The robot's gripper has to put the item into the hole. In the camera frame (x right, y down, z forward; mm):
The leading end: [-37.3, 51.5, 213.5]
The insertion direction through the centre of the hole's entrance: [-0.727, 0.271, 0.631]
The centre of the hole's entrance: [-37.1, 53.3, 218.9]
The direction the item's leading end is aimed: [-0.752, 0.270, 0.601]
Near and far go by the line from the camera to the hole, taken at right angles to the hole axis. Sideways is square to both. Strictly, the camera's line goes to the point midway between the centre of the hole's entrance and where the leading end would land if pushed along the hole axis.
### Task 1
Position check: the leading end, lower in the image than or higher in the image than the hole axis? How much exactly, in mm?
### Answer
Higher, 0.7 mm

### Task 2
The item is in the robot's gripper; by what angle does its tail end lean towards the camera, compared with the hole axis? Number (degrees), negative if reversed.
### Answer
-2

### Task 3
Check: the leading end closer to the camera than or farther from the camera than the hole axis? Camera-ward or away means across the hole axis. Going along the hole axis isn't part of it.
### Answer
Closer
